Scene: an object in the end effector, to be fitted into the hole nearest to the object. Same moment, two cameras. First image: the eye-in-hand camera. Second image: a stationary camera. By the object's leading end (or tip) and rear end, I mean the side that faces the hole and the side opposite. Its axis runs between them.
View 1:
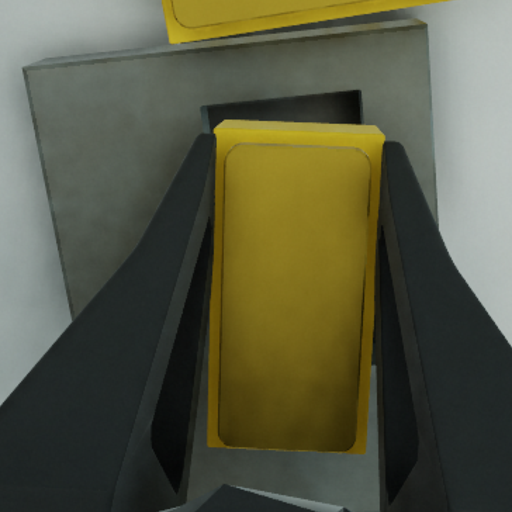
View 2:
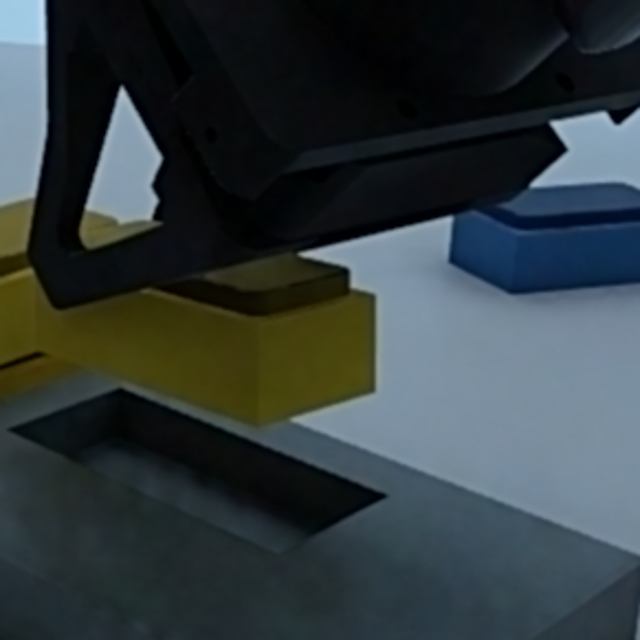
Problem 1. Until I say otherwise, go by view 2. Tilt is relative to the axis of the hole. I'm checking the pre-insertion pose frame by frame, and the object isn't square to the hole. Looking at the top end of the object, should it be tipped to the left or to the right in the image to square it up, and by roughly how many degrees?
To the right, about 5°

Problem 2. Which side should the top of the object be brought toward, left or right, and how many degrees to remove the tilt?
Right, 5°

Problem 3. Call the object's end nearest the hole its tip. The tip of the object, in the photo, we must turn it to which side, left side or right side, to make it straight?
left

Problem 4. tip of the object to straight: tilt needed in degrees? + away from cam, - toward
+4°

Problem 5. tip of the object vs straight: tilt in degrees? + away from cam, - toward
-4°

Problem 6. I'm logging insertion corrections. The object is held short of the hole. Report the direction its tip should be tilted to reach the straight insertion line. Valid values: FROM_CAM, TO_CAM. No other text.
FROM_CAM
